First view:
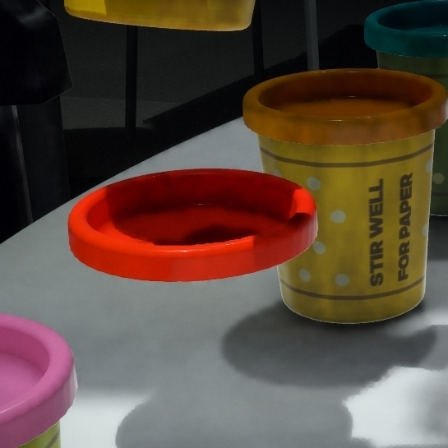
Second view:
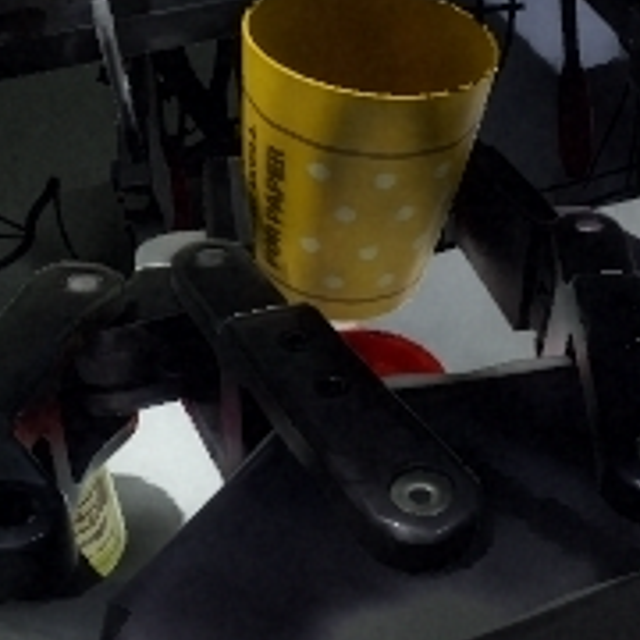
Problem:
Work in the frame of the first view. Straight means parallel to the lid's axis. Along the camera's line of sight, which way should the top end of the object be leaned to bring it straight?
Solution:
Toward the camera
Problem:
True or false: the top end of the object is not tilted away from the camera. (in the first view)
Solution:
False
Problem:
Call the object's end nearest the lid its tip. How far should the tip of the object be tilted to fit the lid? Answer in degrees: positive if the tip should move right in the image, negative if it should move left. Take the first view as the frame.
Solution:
+9.6°
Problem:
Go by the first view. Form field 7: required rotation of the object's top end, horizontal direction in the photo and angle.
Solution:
Left, 9.6°
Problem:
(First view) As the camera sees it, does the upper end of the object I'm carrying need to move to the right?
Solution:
No
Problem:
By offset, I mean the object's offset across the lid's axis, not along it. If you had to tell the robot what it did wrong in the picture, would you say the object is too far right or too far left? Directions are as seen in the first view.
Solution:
I'd say it's too far left.
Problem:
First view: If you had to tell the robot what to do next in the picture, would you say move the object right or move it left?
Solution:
I'd say move it right.
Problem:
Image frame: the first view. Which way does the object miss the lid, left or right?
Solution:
left
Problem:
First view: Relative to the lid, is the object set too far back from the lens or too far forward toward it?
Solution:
Too far back from the lens, 4.4 mm.
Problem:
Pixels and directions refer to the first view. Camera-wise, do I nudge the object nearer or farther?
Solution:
nearer
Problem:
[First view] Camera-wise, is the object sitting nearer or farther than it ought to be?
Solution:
farther
